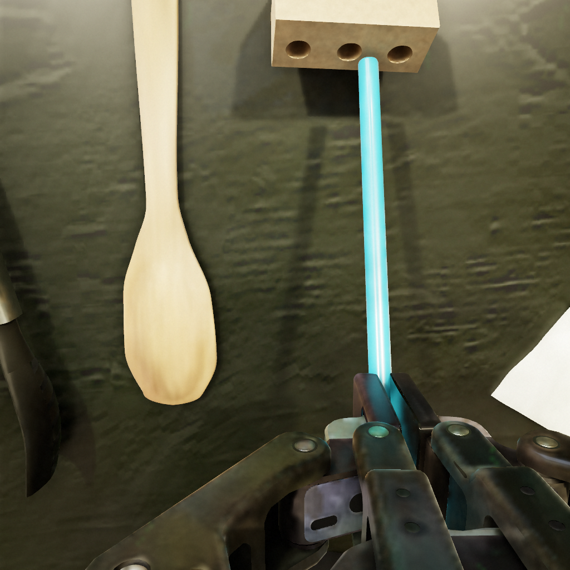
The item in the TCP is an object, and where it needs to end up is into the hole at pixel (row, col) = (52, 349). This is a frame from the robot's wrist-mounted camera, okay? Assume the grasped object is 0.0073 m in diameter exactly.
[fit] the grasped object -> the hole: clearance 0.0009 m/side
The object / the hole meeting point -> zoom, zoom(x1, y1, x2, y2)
zoom(320, 40, 420, 140)
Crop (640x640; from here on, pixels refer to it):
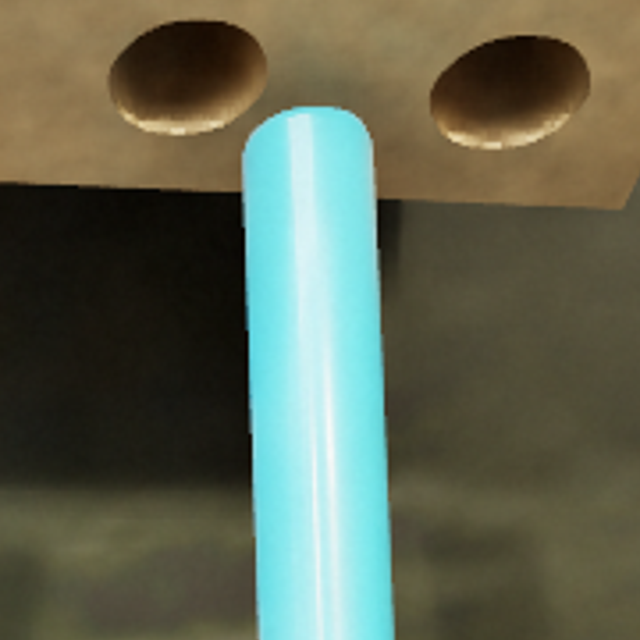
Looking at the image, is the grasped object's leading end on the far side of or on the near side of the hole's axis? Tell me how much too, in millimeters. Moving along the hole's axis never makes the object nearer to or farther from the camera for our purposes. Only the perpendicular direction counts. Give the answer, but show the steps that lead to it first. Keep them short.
Leading end at [306, 136], hole at [188, 77]
Gap along the axis ≈ 2.2 mm
Pushed straight in, it lands at [304, 103]
Its miss has a component of 41.7 px to the far side
Scale that way ≈ 12.42 px/mm
Offset = 41.7 / 12.42 = 3.4 mm
Final answer: 3.4 mm to the far side
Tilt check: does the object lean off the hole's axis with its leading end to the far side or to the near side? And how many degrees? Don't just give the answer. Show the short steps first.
Leading end at [306, 136]
20 mm back along its center line: [319, 462]
If it were straight, that would be at [329, 440]
The difference has a component of 22.2 px to the far side
At about 10.81 px/mm, that's 22.2 / 10.81 = 2.1 mm
Its rear end leans asin(2.1 / 20) = 6° that way, so its leading end points to the near side
Final answer: 6° to the near side
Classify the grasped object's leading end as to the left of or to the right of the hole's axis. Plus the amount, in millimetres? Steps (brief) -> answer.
Leading end at [306, 136], hole at [188, 77]
Gap along the axis ≈ 2.2 mm
Pushed straight in, it lands at [304, 103]
Its miss has a component of 114.7 px right
Scale that way ≈ 18.0 px/mm
Offset = 114.7 / 18.0 = 6.4 mm
Final answer: 6.4 mm right
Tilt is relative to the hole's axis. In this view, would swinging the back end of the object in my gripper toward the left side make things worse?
Yes
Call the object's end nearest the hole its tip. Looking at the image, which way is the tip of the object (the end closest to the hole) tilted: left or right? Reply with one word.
right
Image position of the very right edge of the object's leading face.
[372, 128]
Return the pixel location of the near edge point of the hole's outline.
[182, 19]
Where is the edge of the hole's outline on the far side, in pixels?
[193, 133]
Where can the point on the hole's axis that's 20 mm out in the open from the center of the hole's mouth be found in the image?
[206, 382]
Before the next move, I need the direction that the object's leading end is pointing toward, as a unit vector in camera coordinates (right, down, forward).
[-0.01, -0.98, 0.18]
